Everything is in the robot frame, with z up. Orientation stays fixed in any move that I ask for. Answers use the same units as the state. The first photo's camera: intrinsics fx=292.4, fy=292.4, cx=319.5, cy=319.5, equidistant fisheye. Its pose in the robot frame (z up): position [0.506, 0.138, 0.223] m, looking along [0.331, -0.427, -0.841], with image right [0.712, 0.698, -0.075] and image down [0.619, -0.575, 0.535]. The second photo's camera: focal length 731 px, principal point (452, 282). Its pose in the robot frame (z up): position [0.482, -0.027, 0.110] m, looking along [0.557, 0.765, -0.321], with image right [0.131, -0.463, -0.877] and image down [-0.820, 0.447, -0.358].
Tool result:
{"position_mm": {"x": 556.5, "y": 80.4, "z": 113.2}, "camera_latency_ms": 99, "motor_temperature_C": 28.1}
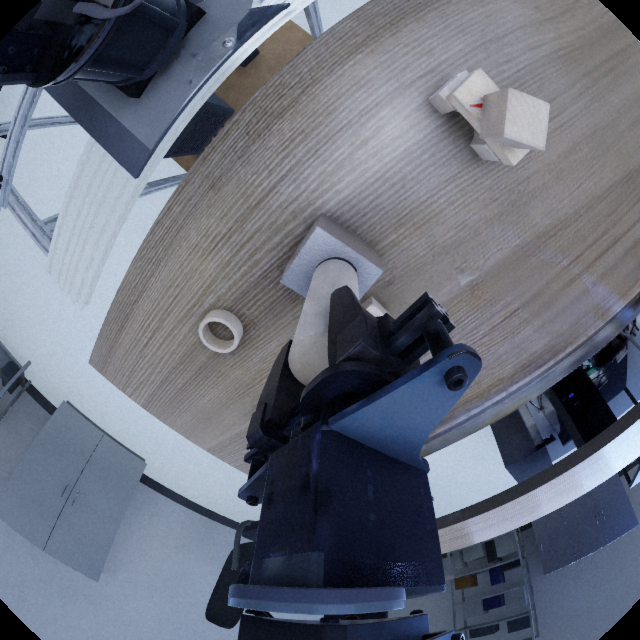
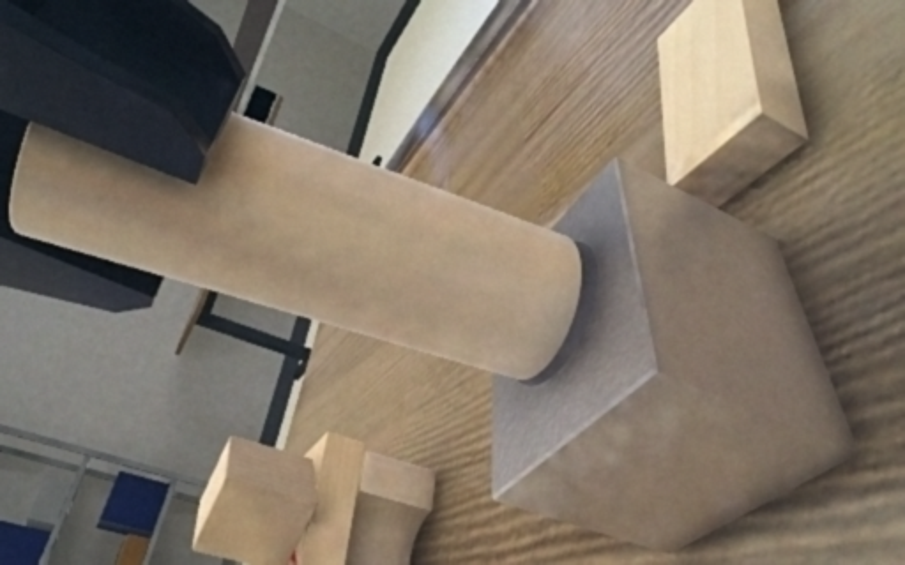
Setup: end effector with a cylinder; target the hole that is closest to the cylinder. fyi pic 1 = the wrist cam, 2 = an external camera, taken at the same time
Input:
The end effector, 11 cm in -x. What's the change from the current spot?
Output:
{"x": -110.0, "y": 0.0, "z": 0.0}
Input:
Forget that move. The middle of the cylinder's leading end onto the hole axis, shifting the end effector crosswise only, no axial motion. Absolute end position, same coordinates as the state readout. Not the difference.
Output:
{"x": 556.6, "y": 80.8, "z": 113.2}
